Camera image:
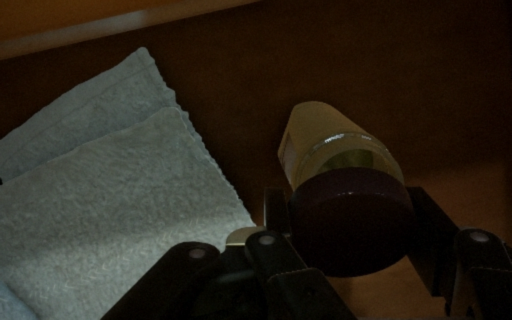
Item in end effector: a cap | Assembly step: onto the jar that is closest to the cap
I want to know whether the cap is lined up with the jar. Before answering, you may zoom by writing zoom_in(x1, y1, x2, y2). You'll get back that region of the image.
zoom_in(190, 80, 430, 320)
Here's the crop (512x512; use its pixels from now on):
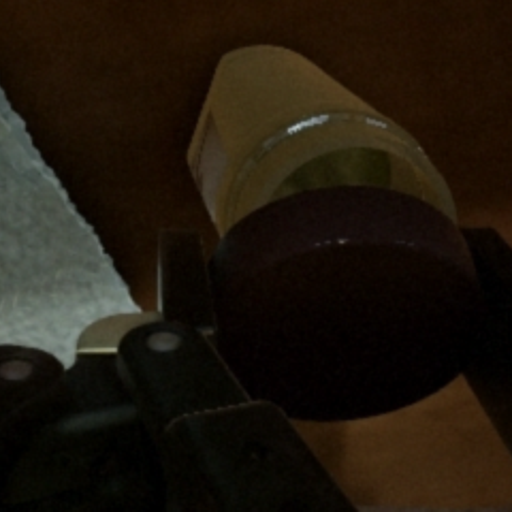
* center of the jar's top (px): [351, 240]
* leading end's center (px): [332, 283]
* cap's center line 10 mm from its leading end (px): [342, 331]
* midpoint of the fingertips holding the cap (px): [322, 276]
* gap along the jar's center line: 13 mm
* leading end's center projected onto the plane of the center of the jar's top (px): [313, 254]
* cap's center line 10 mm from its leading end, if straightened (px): [349, 309]

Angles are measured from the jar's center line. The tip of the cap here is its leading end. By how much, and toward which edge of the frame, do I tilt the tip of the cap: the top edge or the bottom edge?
25° toward the bottom edge

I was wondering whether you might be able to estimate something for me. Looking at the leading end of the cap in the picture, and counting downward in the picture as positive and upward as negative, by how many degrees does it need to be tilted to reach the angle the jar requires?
+25°

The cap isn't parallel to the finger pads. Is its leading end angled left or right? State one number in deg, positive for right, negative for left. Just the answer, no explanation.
-1

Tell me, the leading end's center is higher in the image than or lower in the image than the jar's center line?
lower

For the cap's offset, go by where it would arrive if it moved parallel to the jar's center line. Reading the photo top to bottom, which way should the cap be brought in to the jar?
Toward the top
